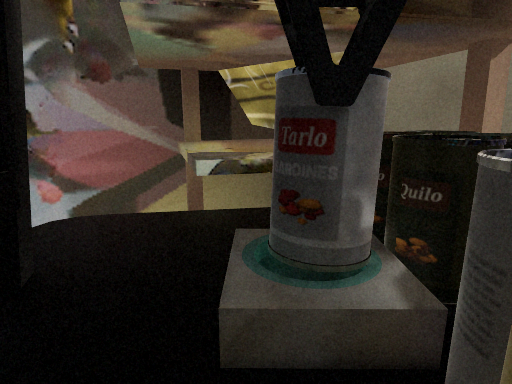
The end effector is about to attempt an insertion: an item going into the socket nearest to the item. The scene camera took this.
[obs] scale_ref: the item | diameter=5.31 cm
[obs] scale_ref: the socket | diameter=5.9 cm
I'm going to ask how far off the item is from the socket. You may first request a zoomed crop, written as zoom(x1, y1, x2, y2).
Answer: zoom(170, 30, 420, 280)
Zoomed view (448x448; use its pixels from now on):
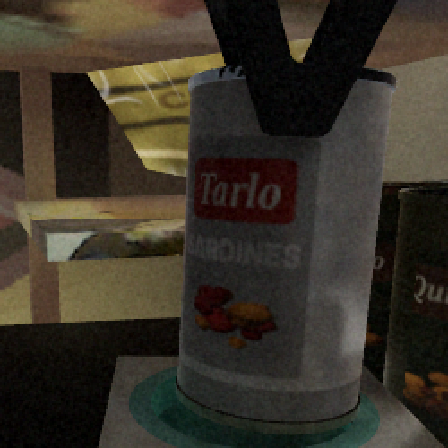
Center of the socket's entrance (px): [249, 401]
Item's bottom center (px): [264, 394]
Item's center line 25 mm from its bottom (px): [271, 312]
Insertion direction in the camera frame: [0.00, 0.98, 0.22]
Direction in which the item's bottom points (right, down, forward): [-0.03, 0.98, 0.20]
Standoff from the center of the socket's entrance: 2 mm
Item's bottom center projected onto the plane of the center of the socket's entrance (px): [264, 401]

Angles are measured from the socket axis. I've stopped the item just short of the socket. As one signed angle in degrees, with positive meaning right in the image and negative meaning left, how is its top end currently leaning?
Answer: 1.7°

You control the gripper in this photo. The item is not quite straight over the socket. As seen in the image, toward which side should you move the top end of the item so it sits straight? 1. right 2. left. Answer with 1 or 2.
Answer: 2

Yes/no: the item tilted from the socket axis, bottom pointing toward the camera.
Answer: Yes
